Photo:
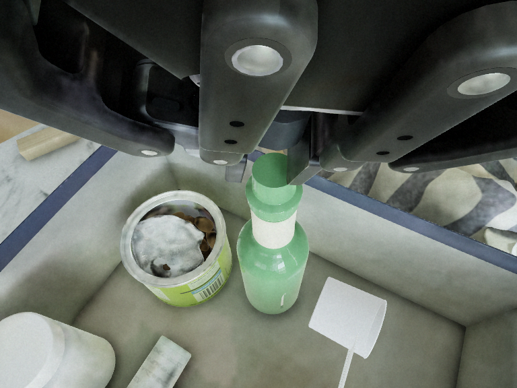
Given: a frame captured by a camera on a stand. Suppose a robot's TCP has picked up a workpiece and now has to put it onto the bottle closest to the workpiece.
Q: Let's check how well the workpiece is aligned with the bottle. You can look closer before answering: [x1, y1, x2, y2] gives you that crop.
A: [200, 90, 360, 250]
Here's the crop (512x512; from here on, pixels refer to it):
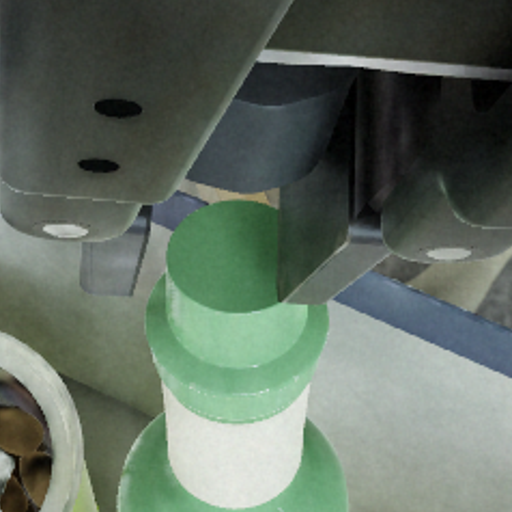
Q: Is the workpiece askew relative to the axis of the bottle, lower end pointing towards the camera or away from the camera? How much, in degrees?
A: away, 8 degrees
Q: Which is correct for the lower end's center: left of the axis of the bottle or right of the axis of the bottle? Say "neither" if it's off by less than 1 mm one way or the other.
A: neither
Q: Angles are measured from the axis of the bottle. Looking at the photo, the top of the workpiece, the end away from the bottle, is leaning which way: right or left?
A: right
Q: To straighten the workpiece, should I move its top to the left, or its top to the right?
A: Top to the left
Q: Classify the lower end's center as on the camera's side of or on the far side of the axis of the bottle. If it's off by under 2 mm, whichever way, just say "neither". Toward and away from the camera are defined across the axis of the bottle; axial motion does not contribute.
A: camera's side
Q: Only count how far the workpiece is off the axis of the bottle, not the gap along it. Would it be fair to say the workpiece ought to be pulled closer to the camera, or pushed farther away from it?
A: pushed
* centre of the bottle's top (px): (237, 254)
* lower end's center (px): (235, 109)
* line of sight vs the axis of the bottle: 38 degrees
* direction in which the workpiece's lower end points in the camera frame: [-0.10, 0.42, 0.90]
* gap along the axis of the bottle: 30.7 mm
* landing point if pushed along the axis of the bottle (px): (233, 274)
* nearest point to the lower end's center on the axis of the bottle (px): (240, 87)
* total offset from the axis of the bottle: 3.5 mm
